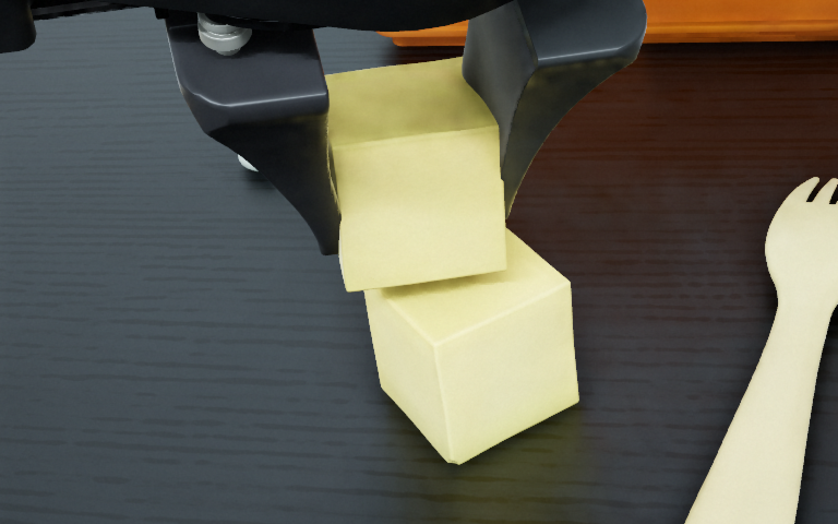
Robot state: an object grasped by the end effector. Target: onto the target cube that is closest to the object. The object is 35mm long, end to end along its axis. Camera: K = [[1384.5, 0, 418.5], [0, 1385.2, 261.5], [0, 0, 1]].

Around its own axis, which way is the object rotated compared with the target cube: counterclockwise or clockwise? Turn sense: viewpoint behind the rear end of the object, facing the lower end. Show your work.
Across its lower end, its midline runs from (337, 250) to (492, 229)
Matched to the target cube, that would run from (345, 265) to (482, 215)
So it's rolled about 20° clockwise
Answer: clockwise

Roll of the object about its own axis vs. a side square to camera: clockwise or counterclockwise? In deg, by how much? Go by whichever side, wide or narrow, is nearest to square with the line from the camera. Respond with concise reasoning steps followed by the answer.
Across its lower end, its midline runs from (337, 250) to (492, 229)
Square to the camera, that would run from (337, 245) to (493, 234)
So it's rolled about 7° counterclockwise
Answer: counterclockwise, 7 degrees

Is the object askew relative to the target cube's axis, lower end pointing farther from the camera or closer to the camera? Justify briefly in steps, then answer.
If it were straight, the object would be seen about 54° from end-on
It's seen about 56° from end-on
Its rear end leans 56 - 54 = 2° farther from the camera, so its lower end points closer to the camera
Answer: closer

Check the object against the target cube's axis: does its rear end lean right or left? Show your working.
Lower end at (415, 239)
30 mm back along its center line: (406, 118)
If it were straight, that would be at (394, 122)
The difference has a component of 12.2 px right
At about 4.88 px/mm, that's 12.2 / 4.88 = 2.5 mm
Its rear end leans asin(2.5 / 30) = 5° that way, so its lower end points left
Answer: right

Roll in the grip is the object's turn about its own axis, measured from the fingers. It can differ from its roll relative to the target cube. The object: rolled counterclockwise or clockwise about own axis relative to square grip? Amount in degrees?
clockwise, 2 degrees

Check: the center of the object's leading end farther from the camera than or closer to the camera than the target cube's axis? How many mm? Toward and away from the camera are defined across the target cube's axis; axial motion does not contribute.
farther, 5.7 mm
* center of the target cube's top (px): (462, 273)
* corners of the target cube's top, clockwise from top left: (357, 267), (487, 208), (572, 279), (433, 346)
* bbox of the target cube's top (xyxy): [357, 208, 572, 346]
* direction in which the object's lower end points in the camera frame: [0.06, 0.82, 0.57]
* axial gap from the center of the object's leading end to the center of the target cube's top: 6.8 mm
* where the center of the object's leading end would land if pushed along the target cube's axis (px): (419, 264)
